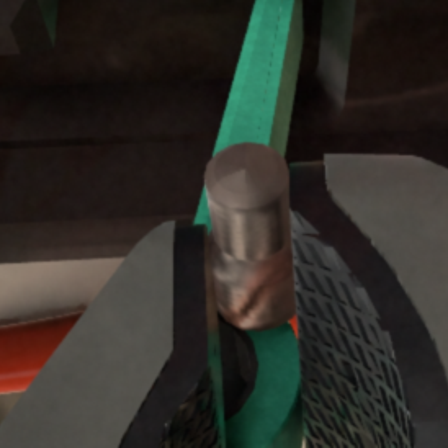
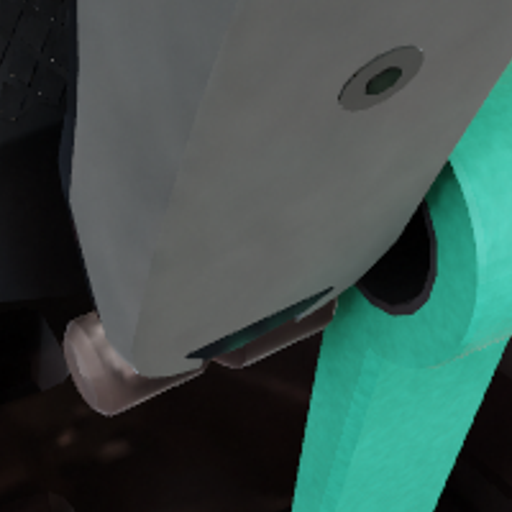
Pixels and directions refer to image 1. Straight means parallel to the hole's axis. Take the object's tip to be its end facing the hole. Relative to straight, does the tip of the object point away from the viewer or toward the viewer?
toward
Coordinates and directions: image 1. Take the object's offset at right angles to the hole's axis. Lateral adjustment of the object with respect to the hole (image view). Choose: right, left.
Left
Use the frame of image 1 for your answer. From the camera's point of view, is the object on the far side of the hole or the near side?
The far side
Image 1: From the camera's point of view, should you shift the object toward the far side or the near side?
The near side
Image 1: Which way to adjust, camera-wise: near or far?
Near.
